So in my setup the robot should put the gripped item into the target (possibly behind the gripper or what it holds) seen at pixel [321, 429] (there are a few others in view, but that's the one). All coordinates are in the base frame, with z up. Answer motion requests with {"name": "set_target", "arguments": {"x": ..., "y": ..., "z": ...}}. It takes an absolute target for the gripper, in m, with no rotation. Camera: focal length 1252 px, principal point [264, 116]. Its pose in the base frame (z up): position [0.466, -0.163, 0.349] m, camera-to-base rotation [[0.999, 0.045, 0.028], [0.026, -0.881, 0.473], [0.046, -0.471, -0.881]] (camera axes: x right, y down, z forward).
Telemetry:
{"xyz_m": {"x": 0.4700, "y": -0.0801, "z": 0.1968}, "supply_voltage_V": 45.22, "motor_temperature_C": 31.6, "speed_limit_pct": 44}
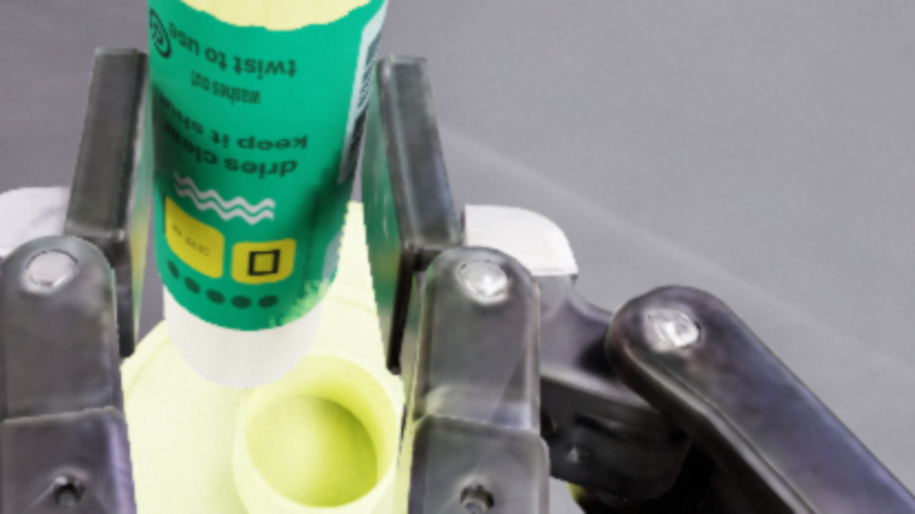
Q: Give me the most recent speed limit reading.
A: 44%

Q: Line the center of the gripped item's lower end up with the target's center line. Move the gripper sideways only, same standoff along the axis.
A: {"name": "set_target", "arguments": {"x": 0.4852, "y": -0.0951, "z": 0.1968}}

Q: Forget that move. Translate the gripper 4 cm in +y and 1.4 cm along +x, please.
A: {"name": "set_target", "arguments": {"x": 0.4840, "y": -0.0401, "z": 0.1968}}
